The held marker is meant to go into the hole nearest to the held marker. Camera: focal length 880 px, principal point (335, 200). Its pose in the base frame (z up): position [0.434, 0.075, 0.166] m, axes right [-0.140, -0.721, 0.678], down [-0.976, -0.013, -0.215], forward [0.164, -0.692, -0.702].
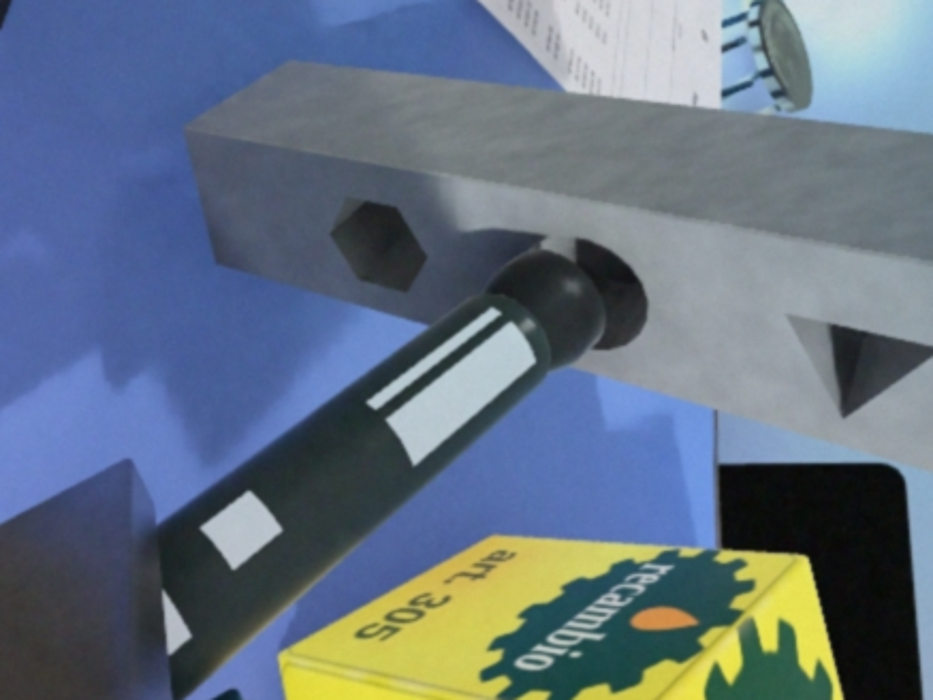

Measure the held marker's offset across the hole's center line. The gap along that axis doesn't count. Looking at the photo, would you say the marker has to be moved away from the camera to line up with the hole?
Yes
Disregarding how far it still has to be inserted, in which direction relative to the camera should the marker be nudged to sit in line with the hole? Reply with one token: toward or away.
away
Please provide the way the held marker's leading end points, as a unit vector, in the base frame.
[0.38, -0.91, 0.16]
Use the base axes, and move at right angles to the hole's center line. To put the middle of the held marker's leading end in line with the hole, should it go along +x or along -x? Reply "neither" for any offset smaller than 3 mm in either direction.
neither
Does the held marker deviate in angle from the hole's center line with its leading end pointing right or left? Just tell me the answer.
Right
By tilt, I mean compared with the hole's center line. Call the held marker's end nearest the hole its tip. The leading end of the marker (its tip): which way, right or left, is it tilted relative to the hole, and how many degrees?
Right, 11°
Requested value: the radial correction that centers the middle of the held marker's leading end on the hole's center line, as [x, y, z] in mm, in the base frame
[-2.1, -1.2, 0.6]
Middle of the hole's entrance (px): (580, 294)
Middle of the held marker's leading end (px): (561, 294)
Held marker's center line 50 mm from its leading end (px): (331, 479)
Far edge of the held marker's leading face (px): (542, 325)
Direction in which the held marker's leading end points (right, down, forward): [0.71, -0.39, 0.58]
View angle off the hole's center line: 41 degrees
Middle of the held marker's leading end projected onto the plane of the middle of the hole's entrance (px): (570, 282)
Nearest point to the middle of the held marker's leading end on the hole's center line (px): (571, 307)
